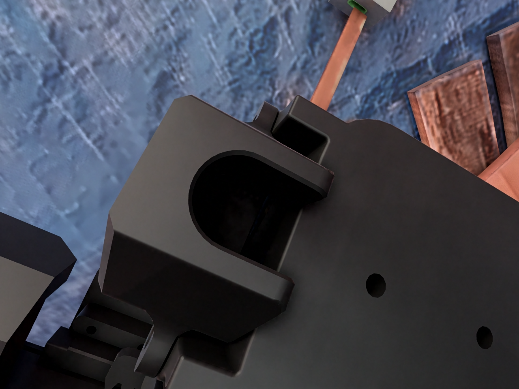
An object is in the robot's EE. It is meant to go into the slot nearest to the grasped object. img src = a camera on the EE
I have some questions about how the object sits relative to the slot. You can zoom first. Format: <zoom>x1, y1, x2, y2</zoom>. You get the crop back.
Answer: <zoom>280, 0, 380, 100</zoom>
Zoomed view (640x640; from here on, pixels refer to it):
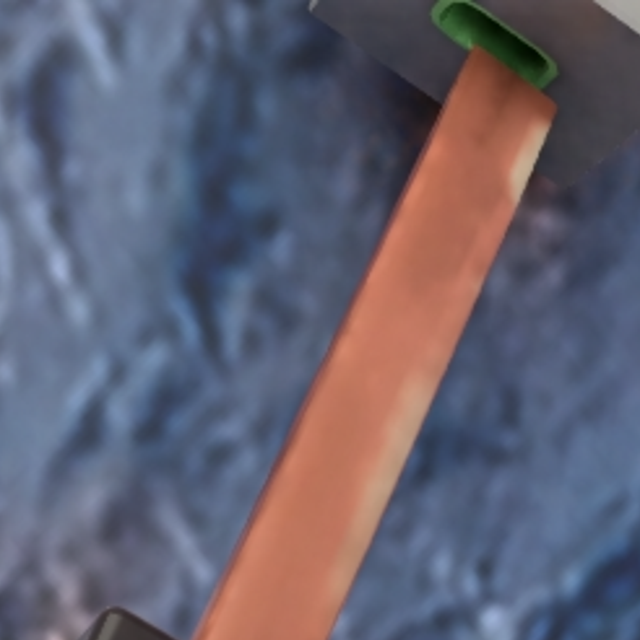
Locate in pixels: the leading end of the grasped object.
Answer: [515, 76]
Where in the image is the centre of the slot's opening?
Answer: [493, 42]
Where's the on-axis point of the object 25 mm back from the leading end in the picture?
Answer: [422, 274]
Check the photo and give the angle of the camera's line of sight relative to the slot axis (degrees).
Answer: 57
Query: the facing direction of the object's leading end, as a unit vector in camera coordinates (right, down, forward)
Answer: [0.42, -0.88, 0.22]
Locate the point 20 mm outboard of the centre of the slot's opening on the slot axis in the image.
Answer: [395, 225]
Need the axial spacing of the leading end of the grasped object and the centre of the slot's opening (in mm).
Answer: 2.4
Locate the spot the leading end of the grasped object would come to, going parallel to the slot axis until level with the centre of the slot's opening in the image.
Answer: [527, 54]
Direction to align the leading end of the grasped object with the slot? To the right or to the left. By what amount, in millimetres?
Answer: 3.4 mm left
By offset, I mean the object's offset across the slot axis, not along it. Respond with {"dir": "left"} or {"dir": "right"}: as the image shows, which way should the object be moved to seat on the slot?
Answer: {"dir": "left"}
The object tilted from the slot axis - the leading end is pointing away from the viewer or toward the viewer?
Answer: away
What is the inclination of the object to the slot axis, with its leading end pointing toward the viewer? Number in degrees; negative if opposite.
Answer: -14
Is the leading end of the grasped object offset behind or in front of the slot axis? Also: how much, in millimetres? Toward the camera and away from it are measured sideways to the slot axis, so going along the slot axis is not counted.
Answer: 0.7 mm in front
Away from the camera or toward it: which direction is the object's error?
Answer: Toward the camera.
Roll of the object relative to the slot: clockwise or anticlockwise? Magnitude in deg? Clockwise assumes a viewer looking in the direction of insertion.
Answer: 2° clockwise
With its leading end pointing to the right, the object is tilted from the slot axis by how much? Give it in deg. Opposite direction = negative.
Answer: -2
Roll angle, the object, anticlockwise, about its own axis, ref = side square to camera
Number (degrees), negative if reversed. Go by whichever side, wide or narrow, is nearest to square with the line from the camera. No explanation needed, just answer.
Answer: -16
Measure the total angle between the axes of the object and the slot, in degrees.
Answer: 14
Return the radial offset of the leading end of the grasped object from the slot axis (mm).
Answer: 3.5
